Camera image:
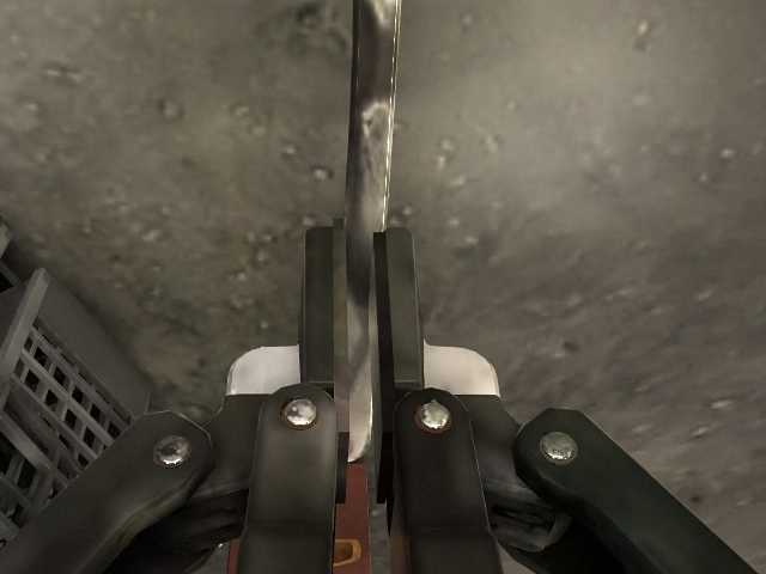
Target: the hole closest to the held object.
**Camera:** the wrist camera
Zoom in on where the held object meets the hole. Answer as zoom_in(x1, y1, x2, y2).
zoom_in(140, 204, 510, 574)
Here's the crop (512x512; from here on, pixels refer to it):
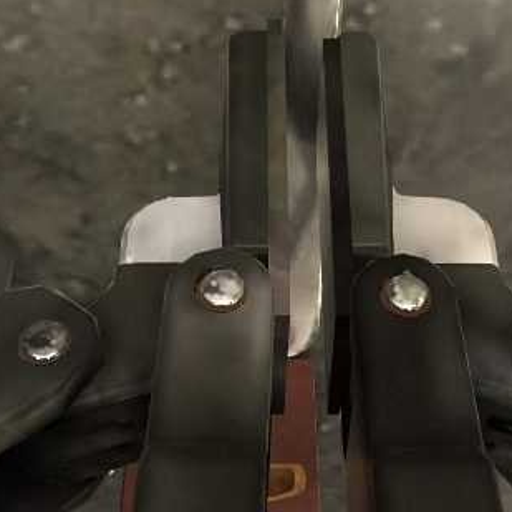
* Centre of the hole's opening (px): (250, 483)
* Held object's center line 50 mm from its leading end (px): (295, 178)
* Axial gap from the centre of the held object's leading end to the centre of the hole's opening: 33.9 mm
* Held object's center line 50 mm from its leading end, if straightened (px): (297, 131)
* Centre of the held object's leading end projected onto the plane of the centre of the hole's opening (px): (277, 473)

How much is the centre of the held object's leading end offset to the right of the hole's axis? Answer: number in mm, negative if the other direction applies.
5.2

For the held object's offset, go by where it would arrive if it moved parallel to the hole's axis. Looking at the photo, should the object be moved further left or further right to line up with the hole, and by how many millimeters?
Further left, 5.2 mm

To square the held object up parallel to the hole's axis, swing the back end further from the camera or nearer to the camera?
Further

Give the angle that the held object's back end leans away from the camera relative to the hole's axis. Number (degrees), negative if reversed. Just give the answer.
-12

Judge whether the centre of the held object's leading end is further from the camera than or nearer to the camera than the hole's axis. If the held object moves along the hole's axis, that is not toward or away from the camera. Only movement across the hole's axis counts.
Further
